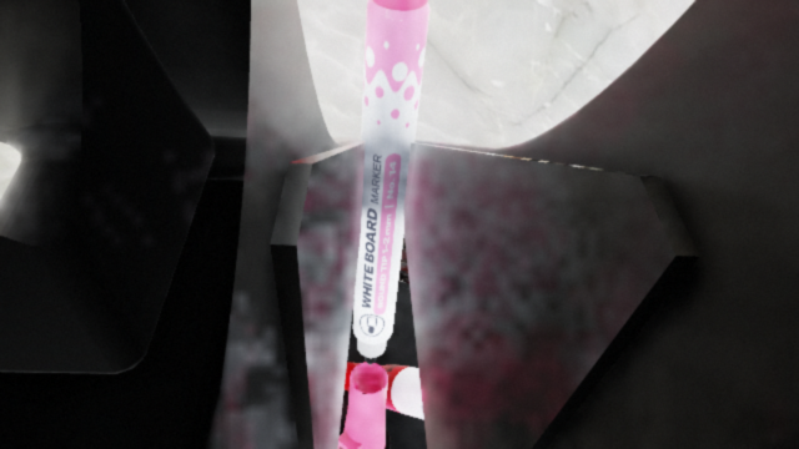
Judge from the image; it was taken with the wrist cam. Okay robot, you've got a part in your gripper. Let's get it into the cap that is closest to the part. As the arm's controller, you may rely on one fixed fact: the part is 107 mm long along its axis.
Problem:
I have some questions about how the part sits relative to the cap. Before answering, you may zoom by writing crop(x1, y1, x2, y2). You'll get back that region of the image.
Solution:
crop(310, 300, 440, 430)
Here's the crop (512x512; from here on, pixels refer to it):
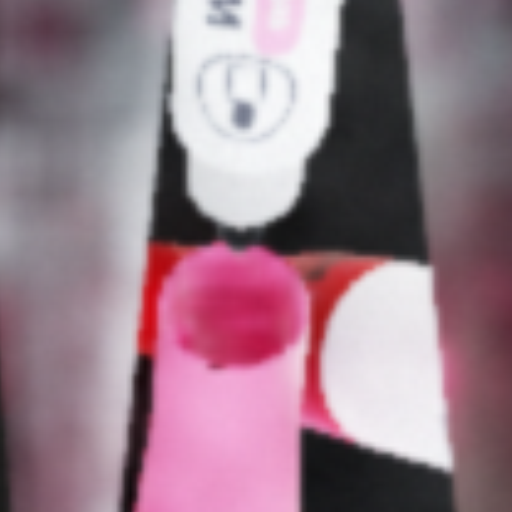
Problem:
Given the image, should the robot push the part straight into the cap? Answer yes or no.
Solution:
Yes. It's lined up and straight, so guide it straight in.
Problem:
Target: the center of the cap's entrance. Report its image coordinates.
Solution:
(234, 305)
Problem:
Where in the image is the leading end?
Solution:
(238, 248)
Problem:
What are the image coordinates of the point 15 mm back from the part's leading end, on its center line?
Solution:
(249, 112)
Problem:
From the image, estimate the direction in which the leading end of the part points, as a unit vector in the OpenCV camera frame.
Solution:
[-0.08, 0.73, 0.68]
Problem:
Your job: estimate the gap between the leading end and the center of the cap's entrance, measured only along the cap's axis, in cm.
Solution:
0.69
